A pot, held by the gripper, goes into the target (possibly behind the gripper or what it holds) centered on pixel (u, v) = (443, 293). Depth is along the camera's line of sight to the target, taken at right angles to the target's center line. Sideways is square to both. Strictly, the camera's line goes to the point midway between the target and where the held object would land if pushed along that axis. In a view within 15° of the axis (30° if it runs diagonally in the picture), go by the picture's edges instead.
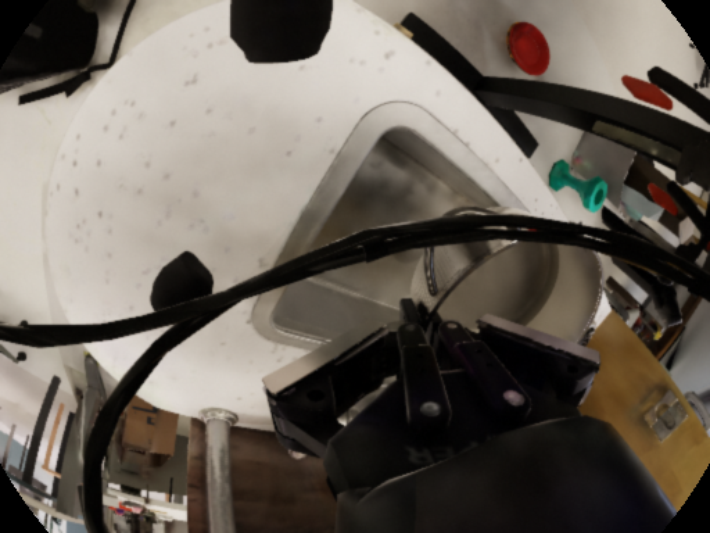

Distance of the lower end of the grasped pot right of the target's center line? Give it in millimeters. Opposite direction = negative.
32

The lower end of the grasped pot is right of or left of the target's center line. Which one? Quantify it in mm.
right, 32 mm

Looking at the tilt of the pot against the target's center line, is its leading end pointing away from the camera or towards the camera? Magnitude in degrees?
away, 12 degrees

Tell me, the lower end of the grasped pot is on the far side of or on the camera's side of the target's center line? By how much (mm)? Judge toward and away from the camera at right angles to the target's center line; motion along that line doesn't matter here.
0 mm
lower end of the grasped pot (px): (484, 278)
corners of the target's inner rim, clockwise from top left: (393, 117), (554, 265), (457, 368), (263, 327)
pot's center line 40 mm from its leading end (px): (507, 312)
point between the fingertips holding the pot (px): (414, 311)
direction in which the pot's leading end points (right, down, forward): [-0.02, -0.50, 0.87]
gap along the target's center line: 15 mm
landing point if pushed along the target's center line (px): (474, 266)
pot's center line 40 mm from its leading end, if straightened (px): (516, 314)
